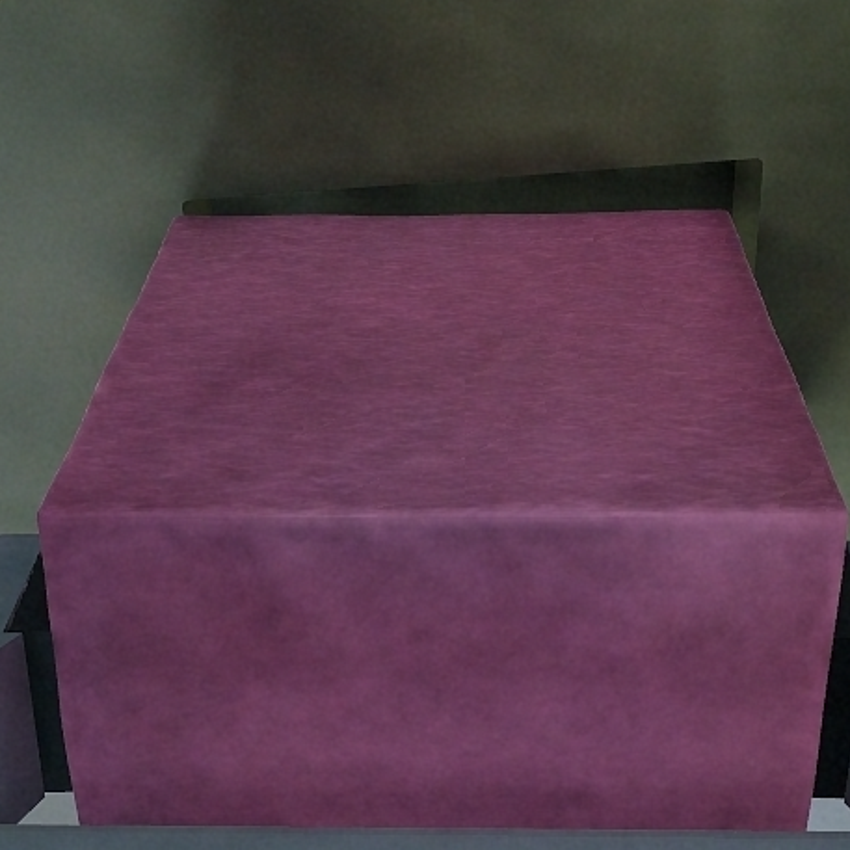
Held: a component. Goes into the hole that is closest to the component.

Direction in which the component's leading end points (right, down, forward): [0.01, -0.44, 0.90]
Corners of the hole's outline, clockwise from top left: (170, 197), (763, 158), (734, 554), (258, 580)
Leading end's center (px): (446, 452)
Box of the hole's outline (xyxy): [170, 158, 763, 580]

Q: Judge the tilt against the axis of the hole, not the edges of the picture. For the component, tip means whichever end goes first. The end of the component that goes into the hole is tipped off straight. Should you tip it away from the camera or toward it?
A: toward

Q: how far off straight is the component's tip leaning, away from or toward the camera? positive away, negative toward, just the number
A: +15°
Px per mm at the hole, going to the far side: 6.2
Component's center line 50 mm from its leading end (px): (446, 761)
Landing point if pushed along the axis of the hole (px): (445, 392)
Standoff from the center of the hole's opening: 0.97 cm

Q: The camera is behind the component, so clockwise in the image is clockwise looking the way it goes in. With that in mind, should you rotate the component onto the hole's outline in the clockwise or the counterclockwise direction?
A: Rotate it in the counterclockwise direction.

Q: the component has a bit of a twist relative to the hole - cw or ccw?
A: cw
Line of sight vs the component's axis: 31°
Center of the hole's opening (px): (481, 393)
